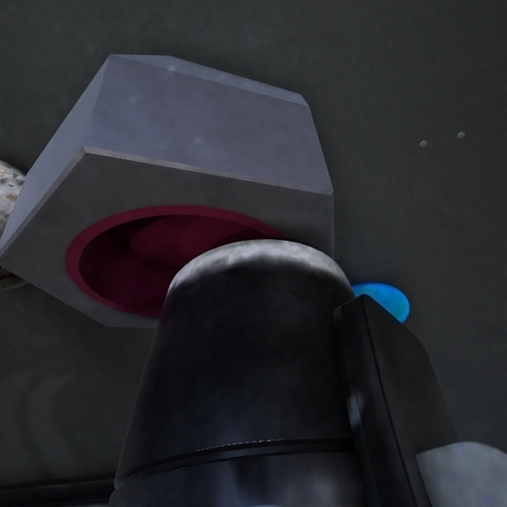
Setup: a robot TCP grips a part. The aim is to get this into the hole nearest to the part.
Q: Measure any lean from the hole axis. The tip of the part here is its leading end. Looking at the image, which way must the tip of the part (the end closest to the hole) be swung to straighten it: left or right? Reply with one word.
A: left
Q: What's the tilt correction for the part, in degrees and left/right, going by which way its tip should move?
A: 2° left
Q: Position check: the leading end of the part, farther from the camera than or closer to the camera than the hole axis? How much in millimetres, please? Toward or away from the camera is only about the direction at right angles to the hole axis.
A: farther, 0.4 mm
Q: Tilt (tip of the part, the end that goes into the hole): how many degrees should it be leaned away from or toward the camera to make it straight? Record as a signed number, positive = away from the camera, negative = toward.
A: -10°
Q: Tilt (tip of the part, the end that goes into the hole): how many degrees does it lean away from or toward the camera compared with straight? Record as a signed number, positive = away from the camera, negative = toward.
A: 10°
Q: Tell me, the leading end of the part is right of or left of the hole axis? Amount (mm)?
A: right, 19.5 mm
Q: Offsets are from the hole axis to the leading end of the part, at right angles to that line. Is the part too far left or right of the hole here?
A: right
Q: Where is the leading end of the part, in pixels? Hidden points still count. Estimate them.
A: (258, 300)
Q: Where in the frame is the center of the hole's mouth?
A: (189, 278)
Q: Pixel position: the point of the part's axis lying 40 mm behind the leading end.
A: (270, 465)
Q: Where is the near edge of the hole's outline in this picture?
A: (175, 214)
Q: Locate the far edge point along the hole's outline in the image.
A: (197, 316)
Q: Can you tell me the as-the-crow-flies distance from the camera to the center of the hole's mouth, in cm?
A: 9.8 cm
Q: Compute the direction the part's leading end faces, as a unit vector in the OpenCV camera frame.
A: [-0.05, -0.73, 0.68]
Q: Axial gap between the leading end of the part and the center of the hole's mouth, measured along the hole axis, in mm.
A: 8.1 mm
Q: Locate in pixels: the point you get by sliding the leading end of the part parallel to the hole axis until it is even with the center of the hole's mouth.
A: (255, 276)
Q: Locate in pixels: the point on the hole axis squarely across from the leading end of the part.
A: (188, 303)
